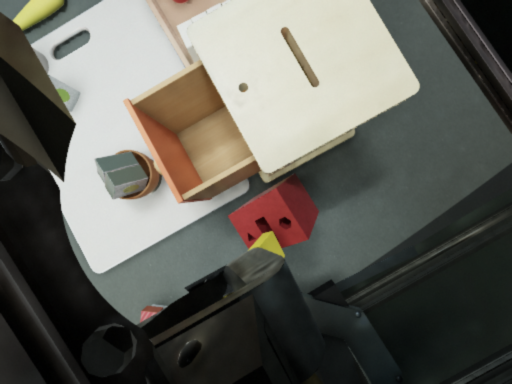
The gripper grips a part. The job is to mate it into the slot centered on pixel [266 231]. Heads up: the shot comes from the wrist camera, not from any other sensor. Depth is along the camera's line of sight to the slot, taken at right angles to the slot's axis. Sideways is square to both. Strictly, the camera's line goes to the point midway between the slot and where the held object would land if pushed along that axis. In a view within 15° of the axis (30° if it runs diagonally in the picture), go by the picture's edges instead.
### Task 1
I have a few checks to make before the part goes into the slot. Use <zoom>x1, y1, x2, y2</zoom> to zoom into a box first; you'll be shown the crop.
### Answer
<zoom>240, 180, 340, 280</zoom>
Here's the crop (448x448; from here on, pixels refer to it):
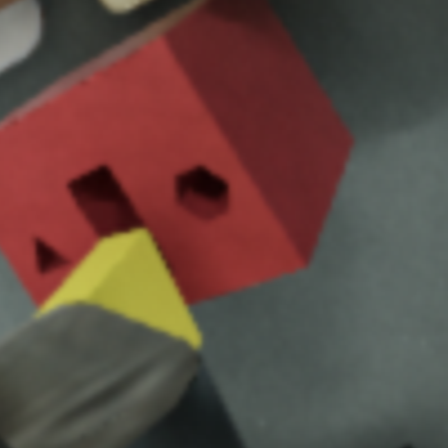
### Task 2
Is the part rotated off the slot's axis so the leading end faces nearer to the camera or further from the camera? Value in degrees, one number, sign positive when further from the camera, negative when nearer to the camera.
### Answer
-1
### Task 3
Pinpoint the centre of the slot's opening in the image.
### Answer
[119, 228]
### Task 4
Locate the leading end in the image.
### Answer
[154, 286]
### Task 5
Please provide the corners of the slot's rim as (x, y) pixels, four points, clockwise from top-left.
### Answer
[64, 184], [106, 163], [176, 274], [131, 290]
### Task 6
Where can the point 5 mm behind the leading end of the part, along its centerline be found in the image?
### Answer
[143, 300]
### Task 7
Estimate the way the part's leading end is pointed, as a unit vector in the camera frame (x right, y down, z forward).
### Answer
[0.48, -0.30, 0.82]
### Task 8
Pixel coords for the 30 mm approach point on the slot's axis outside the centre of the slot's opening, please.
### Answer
[51, 311]
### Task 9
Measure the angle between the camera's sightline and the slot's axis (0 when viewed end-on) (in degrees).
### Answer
40
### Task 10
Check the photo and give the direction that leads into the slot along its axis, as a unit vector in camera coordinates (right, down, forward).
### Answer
[0.46, -0.31, 0.83]
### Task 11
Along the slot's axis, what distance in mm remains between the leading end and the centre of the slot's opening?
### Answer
11.8 mm
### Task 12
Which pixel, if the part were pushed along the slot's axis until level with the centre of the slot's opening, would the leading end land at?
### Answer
[175, 254]
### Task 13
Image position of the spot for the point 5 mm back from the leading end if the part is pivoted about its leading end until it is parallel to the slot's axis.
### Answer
[144, 301]
